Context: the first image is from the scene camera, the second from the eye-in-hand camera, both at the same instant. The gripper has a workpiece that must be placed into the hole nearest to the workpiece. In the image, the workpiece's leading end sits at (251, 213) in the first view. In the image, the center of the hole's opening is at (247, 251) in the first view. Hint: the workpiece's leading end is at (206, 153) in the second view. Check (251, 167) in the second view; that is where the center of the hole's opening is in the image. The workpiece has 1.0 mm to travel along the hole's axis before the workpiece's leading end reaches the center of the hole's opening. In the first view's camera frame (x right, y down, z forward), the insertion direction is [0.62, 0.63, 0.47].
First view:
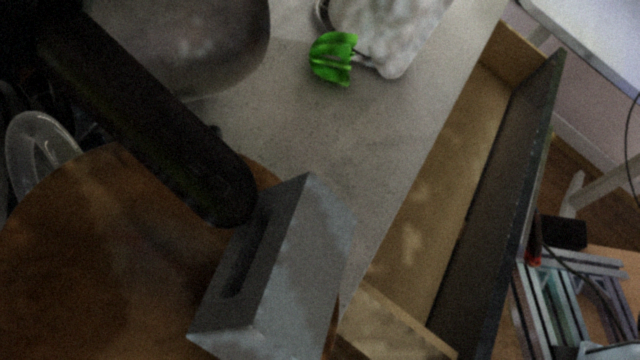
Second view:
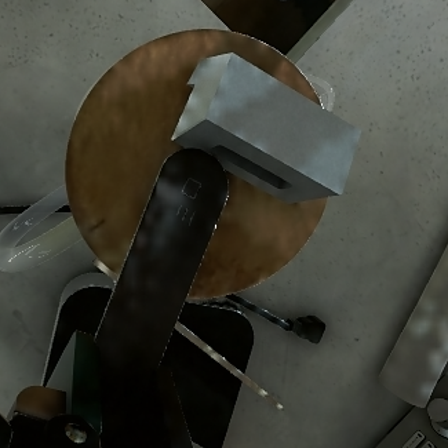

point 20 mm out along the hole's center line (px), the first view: (194, 208)
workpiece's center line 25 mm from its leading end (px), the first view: (192, 158)
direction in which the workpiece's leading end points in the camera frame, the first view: [0.58, 0.65, 0.49]
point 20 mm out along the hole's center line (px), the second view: (231, 222)
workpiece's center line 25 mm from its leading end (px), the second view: (179, 219)
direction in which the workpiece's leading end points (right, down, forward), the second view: [0.39, -0.86, 0.33]
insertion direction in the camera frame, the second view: [0.40, -0.87, 0.28]
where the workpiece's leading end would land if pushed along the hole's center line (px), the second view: (207, 151)
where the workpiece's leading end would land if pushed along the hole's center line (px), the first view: (253, 215)

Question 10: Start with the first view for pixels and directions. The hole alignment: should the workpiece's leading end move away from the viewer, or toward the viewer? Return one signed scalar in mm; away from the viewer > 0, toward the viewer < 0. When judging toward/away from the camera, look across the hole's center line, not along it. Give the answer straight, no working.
-12.8

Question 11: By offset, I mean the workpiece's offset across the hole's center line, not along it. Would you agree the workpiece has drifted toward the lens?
No

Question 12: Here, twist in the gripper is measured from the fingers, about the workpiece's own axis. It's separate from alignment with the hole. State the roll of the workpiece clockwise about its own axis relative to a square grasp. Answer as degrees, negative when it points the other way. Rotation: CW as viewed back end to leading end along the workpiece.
1

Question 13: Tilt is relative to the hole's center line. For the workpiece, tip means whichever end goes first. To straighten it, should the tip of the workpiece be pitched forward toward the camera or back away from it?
The tip should be pitched forward toward the camera.

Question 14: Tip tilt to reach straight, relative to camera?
2° toward the camera.

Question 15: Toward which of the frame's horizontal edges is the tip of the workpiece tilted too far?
Toward the bottom edge

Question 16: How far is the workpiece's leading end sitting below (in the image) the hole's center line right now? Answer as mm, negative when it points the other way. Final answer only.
-8.9

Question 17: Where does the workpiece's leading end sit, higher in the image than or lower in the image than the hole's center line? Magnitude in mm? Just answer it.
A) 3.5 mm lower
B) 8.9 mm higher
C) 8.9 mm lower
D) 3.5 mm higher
B
